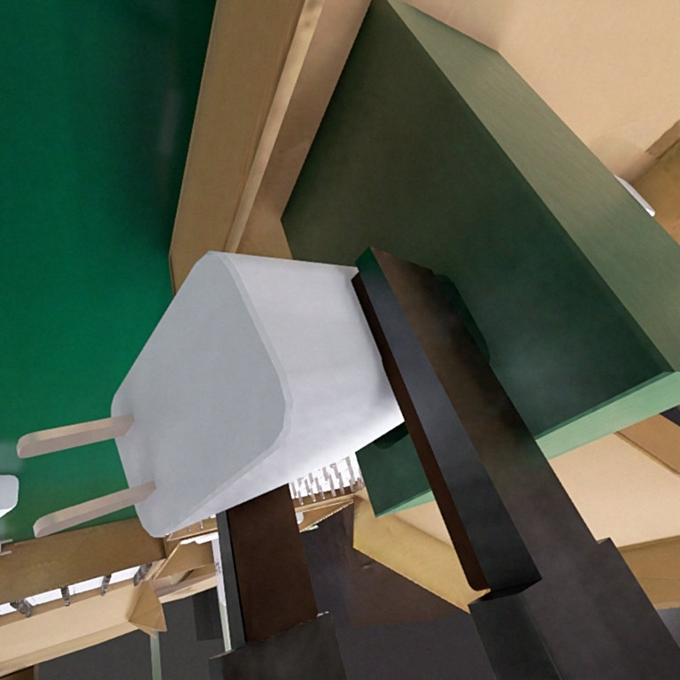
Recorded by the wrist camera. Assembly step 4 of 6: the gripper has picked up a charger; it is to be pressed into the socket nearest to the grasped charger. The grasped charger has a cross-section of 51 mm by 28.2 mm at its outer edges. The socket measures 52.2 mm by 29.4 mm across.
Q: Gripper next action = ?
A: Tilt the charger's tail end 5° toward the top of the picture and 18° away from the viewer, pivoting on its leading end. Move the charger 0.003 m away from the viewer. Then push it straight in.
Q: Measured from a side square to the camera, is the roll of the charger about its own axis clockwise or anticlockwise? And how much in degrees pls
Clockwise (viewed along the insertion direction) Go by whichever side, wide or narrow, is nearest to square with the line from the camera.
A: 21° anticlockwise
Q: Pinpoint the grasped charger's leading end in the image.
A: [369, 373]
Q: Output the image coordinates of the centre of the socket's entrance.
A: [406, 369]
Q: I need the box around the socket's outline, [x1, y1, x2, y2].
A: [347, 261, 501, 456]
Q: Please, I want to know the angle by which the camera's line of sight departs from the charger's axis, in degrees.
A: 38
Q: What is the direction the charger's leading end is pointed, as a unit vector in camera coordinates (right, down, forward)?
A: [0.66, -0.06, 0.75]
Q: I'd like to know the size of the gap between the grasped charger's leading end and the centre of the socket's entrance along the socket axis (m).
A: 0.014
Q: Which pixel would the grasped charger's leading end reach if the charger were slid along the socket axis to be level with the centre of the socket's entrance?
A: [412, 370]
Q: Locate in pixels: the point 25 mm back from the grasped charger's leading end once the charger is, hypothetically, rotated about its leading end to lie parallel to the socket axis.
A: [272, 380]
